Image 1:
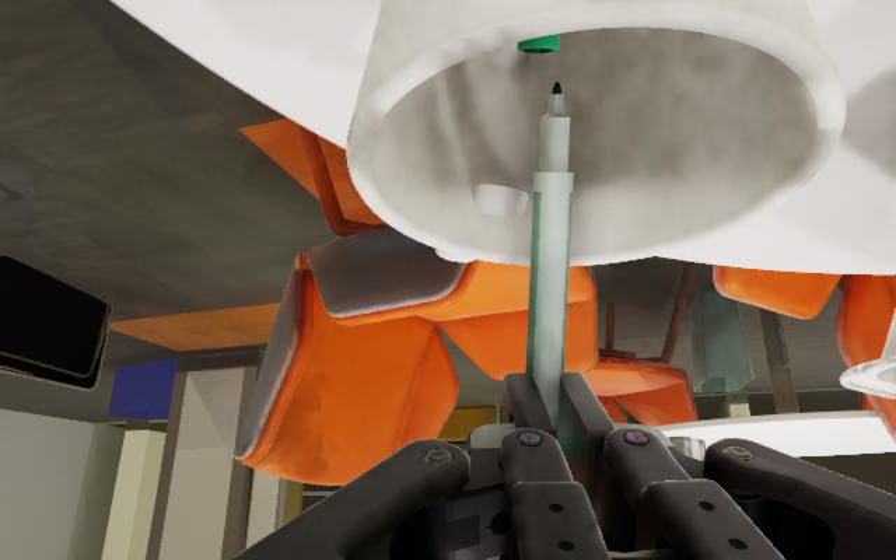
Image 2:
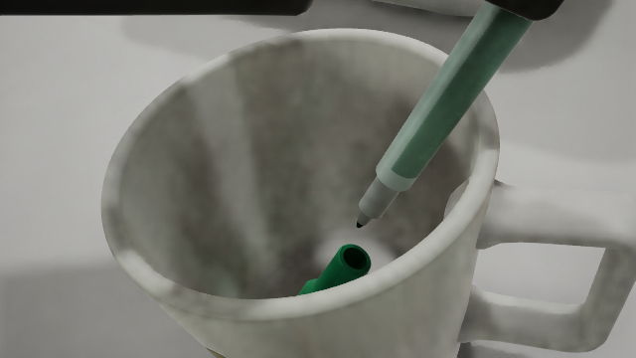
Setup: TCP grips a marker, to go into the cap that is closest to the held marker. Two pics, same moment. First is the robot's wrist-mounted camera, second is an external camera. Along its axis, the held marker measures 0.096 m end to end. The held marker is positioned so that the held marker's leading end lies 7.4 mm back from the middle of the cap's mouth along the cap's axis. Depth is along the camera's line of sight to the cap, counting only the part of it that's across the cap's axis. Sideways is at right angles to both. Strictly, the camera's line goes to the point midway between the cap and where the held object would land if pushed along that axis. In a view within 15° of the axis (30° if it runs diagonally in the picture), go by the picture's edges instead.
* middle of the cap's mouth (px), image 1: [537, 50]
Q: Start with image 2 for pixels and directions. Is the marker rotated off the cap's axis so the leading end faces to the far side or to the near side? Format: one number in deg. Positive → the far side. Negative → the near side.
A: -1
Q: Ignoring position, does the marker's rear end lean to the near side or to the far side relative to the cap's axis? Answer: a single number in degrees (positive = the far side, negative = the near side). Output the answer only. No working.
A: 1
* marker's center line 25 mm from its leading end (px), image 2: [400, 166]
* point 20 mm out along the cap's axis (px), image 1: [533, 134]
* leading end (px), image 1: [557, 81]
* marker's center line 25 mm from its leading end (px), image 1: [552, 185]
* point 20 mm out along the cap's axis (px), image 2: [387, 215]
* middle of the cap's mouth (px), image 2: [355, 258]
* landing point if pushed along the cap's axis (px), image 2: [346, 242]
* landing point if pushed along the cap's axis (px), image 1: [559, 49]
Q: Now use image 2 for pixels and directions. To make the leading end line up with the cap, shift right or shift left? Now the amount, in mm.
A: 4.4 mm right
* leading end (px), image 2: [357, 227]
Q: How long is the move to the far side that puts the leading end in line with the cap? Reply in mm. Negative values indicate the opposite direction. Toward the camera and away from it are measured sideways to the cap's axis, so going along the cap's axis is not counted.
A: -3.0
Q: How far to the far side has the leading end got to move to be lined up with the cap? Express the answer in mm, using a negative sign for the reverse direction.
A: -3.0
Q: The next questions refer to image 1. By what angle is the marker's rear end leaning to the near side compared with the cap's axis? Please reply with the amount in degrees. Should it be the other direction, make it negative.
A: -1
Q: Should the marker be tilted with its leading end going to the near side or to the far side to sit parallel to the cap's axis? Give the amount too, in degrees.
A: 1 deg to the far side
